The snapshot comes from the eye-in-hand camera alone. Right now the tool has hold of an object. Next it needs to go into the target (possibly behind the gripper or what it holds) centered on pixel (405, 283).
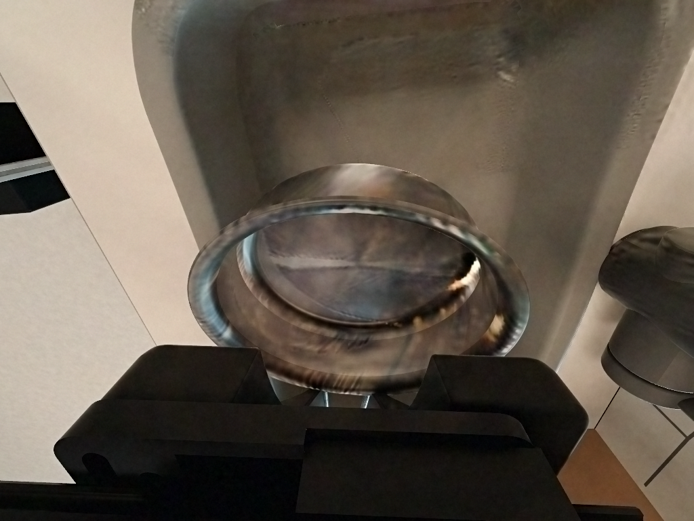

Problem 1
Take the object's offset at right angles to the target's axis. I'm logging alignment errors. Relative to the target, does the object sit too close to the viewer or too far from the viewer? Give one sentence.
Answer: It sits too close to the viewer.

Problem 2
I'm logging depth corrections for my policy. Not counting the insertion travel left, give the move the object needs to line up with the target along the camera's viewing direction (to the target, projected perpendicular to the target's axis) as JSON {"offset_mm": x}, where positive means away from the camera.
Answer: {"offset_mm": 24.6}

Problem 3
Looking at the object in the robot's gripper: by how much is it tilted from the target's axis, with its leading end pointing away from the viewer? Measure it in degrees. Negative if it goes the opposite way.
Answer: -14

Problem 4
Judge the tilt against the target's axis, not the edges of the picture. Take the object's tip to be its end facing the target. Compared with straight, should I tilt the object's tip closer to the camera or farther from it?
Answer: Farther from the camera.

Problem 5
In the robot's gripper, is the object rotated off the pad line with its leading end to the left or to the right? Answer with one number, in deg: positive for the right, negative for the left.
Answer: 3
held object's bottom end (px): [356, 265]
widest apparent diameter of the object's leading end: 220 px
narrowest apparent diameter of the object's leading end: 159 px
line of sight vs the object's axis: 46°
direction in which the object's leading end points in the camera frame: [0.09, -0.70, 0.71]
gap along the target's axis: 1.64 cm
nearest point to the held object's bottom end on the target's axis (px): [412, 305]
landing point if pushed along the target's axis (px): [355, 245]
